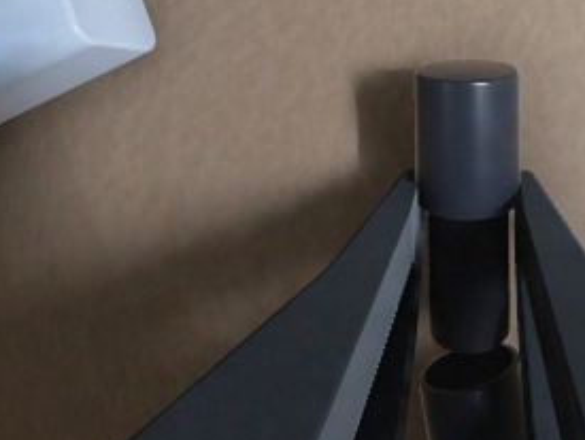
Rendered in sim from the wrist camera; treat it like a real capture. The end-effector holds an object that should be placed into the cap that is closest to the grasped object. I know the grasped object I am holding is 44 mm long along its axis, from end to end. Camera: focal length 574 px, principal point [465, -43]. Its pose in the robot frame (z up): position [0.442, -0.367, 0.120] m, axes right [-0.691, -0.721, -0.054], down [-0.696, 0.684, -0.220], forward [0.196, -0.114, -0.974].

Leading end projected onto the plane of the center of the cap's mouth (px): [478, 371]
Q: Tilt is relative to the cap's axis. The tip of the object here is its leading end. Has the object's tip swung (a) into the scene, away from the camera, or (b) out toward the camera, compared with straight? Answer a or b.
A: a
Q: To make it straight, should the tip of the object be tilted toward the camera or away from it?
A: The tip should be tilted 15° toward the camera.
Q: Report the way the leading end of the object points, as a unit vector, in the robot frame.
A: [-0.70, 0.67, -0.24]
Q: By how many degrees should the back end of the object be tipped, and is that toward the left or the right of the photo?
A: 9°, toward the left.
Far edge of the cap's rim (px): [465, 346]
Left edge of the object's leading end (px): [429, 329]
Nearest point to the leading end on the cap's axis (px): [461, 321]
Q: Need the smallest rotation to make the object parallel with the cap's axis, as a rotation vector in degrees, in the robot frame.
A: [7, 12, 11]
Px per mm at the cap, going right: 5.9
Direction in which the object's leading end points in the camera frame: [0.01, 1.00, 0.02]
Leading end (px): [469, 325]
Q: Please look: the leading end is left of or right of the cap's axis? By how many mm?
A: Right, 1.3 mm
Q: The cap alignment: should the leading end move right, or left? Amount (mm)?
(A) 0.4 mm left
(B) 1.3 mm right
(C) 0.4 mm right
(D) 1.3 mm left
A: D
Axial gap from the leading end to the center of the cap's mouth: 6.9 mm
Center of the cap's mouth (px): [469, 365]
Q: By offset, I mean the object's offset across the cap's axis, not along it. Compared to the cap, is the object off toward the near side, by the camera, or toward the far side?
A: Toward the near side, 2.9 mm.
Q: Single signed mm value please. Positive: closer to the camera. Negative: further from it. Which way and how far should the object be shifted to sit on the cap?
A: -2.9
